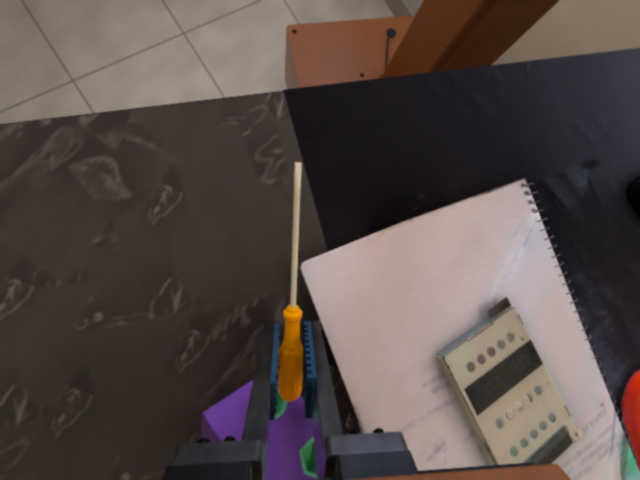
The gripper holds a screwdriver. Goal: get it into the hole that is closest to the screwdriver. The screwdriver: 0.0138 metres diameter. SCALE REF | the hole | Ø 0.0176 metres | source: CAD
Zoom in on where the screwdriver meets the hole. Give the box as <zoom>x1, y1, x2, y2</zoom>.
<zoom>180, 310, 330, 460</zoom>
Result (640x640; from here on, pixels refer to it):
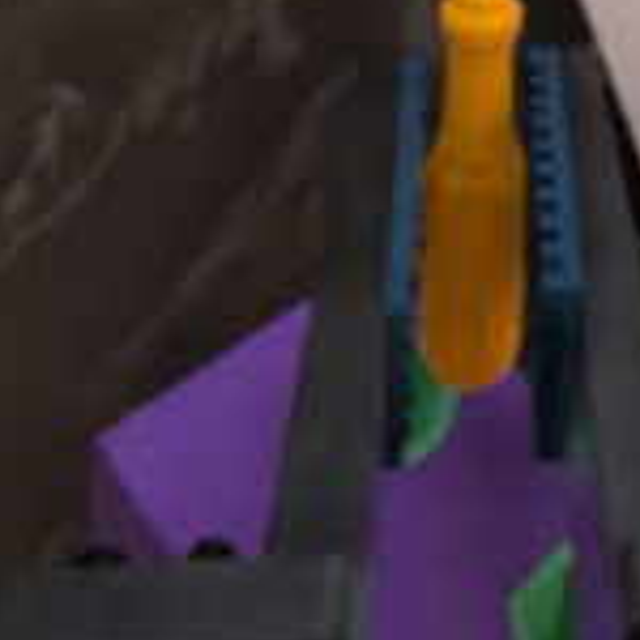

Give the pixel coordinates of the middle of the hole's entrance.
(382, 396)

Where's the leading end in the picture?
(469, 367)

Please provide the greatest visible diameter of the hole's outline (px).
125 px

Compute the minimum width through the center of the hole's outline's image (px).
111 px

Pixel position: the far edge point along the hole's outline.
(391, 342)

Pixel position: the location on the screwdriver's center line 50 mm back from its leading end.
(479, 49)

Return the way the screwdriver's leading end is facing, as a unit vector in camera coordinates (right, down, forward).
[-0.06, 0.96, 0.27]

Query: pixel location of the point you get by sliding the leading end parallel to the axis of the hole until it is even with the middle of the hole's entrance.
(460, 425)

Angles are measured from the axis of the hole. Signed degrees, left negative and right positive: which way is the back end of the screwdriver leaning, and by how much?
-5°

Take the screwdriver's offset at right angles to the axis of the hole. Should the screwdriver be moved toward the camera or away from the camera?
away from the camera

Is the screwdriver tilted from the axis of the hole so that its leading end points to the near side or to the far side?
near side

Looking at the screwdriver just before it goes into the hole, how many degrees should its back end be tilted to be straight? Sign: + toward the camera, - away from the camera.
+6°
